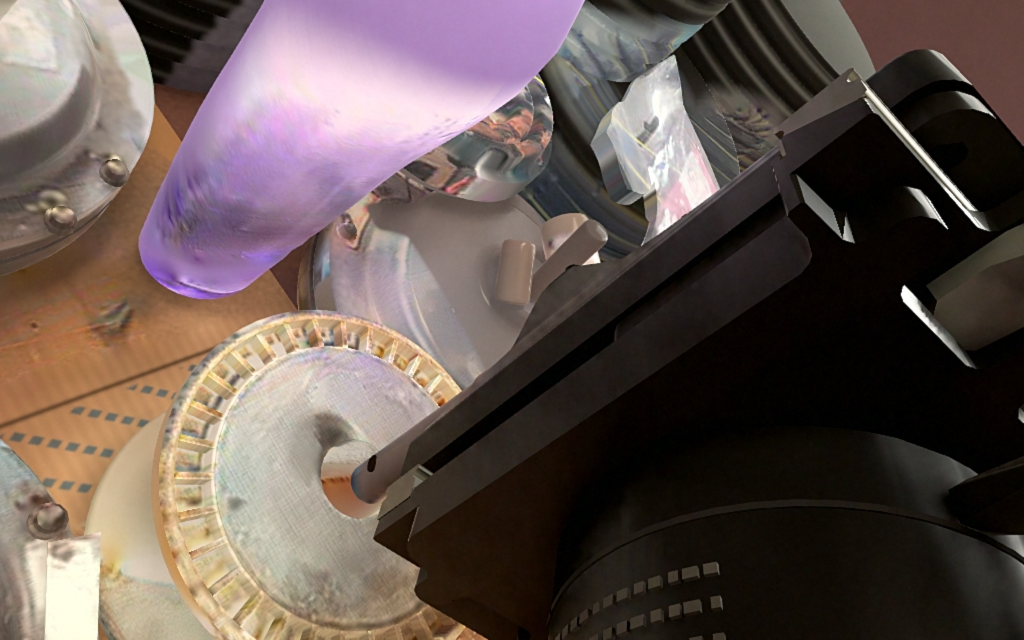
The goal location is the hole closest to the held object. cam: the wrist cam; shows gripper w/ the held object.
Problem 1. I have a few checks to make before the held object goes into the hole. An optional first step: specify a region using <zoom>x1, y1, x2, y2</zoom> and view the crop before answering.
<zoom>270, 390, 440, 560</zoom>
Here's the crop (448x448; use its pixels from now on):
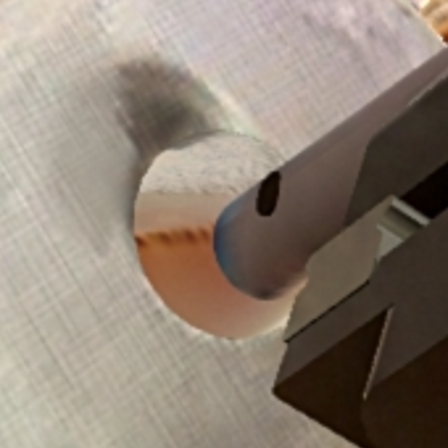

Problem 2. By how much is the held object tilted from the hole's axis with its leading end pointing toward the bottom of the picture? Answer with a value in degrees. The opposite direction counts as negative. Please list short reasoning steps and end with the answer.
Leading end at (260, 248)
10 mm back along its center line: (301, 220)
If it were straight, that would be at (301, 226)
The difference has a component of 5.1 px toward the top of the picture
At about 8.09 px/mm, that's 5.1 / 8.09 = 0.6 mm
Its rear end leans asin(0.6 / 10) = 3° that way, so its leading end points toward the bottom of the picture
Answer: +3
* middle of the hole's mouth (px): (230, 232)
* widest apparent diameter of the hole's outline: 214 px
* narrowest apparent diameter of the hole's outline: 184 px
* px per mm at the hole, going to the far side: 6.7
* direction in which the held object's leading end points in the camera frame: [-0.62, 0.48, 0.61]
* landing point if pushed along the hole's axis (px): (247, 255)
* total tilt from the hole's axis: 4°
